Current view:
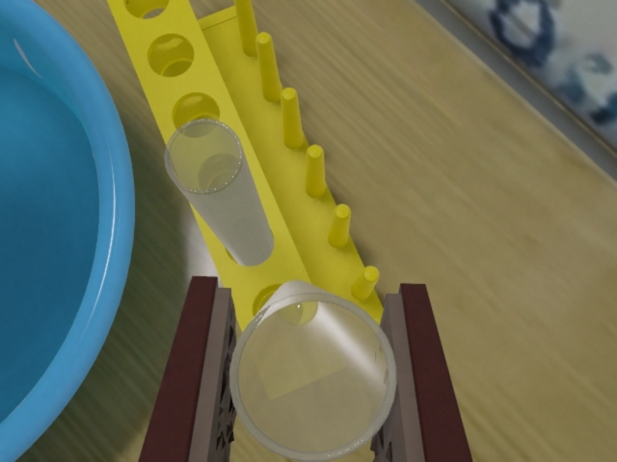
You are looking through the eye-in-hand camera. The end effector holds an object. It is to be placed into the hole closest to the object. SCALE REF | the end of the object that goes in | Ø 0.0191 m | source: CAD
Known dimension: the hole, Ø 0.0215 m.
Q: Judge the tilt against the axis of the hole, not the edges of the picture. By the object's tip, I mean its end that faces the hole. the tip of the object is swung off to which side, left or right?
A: left
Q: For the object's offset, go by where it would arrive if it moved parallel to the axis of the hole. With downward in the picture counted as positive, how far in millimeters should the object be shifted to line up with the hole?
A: +2.3 mm
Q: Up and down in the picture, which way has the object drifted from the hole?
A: Up
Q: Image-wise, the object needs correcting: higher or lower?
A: Lower
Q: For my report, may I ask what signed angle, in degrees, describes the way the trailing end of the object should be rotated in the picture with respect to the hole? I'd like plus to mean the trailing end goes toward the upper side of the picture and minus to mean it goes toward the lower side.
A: +8°
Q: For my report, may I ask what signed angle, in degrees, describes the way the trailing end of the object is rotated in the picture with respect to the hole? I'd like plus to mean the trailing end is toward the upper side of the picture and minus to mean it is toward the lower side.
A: -8°
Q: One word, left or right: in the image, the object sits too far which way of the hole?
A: right
